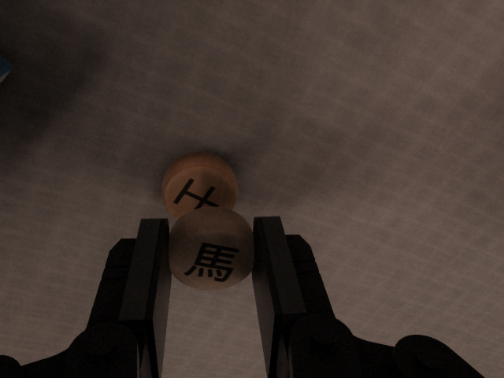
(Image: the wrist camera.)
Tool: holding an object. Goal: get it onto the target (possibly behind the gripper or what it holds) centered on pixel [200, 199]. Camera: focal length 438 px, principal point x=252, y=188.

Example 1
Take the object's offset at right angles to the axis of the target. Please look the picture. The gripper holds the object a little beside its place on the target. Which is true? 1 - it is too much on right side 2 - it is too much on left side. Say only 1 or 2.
1
